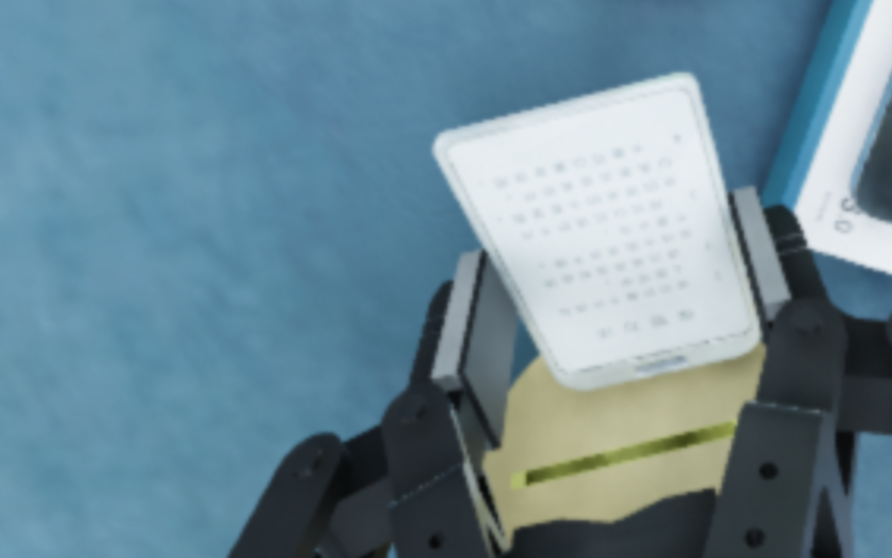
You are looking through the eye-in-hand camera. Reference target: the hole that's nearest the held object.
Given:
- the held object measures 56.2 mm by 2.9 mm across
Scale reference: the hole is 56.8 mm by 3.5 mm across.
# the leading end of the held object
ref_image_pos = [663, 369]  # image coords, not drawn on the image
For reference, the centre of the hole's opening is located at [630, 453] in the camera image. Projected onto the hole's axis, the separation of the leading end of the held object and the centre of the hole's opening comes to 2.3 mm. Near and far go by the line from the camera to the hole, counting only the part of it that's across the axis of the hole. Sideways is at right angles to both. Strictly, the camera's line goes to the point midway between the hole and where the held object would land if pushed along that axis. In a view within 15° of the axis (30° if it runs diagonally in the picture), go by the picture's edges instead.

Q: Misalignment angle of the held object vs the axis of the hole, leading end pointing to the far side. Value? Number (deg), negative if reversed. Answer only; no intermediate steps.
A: 3

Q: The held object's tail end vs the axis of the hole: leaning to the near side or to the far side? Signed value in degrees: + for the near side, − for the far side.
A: 3

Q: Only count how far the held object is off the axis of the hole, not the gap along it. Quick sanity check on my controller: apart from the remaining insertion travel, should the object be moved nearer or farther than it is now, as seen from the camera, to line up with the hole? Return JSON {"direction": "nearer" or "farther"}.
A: {"direction": "nearer"}

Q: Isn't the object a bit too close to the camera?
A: No

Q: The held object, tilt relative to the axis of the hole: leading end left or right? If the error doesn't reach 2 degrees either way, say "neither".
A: left

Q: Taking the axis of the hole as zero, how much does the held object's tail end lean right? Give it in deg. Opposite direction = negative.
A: 3

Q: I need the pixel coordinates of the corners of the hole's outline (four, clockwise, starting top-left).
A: [525, 471], [738, 419], [741, 433], [524, 486]

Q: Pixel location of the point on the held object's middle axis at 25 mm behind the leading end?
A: [641, 313]

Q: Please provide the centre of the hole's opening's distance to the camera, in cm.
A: 22.0 cm

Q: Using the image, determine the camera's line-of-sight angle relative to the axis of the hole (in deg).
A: 33

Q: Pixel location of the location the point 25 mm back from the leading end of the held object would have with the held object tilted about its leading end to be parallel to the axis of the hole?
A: [635, 312]

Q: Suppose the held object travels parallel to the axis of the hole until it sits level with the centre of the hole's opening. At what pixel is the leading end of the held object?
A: [666, 374]
